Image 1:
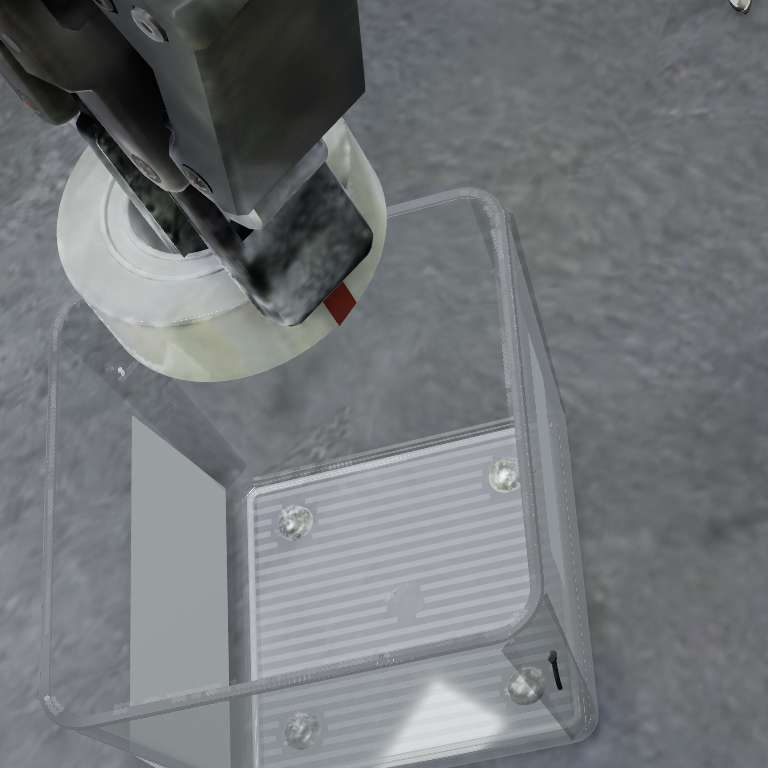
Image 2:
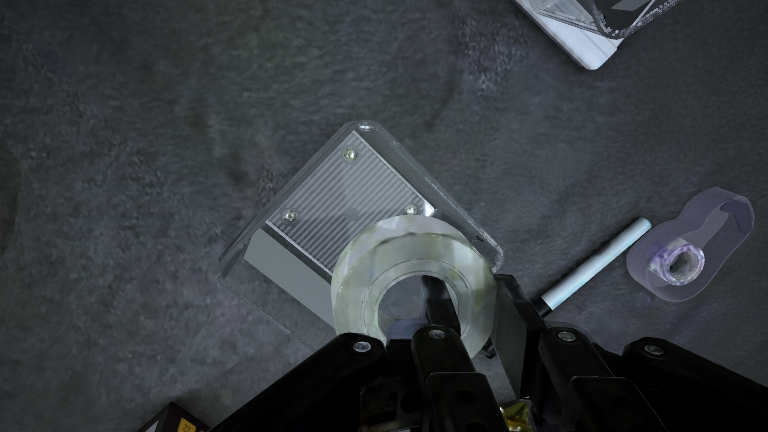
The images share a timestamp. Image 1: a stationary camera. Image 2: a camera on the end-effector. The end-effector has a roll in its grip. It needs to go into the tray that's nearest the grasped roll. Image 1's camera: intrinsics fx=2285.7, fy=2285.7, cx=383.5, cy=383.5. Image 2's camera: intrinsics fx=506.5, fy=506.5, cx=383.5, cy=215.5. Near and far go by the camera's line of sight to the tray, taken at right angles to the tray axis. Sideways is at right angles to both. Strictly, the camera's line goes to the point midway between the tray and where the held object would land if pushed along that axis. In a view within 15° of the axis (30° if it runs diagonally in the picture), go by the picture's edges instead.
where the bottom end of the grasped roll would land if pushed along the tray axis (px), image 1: (357, 401)
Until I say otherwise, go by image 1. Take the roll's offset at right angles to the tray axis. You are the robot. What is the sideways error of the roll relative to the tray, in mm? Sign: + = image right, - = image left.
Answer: +18.2 mm
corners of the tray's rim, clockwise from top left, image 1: (59, 303), (488, 188), (531, 621), (48, 723)
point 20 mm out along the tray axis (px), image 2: (371, 285)
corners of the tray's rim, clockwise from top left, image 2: (364, 118), (505, 257), (367, 387), (214, 274)
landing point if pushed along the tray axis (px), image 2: (383, 231)
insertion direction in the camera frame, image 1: [0.35, 0.48, 0.80]
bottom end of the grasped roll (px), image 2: (407, 286)
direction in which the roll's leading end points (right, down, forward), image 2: [-0.15, -0.31, 0.94]
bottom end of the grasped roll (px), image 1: (244, 252)
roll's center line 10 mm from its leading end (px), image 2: (413, 299)
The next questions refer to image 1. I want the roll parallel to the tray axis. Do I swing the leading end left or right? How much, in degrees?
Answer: 1° right
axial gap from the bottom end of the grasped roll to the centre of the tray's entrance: 54.5 mm
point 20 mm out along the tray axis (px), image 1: (233, 399)
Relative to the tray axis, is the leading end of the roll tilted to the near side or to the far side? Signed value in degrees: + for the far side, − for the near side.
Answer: -1
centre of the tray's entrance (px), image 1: (274, 448)
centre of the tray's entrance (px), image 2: (366, 265)
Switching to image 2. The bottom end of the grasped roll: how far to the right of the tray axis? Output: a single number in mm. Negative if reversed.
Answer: 12.9
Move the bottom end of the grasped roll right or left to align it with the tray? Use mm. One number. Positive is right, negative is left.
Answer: -12.9
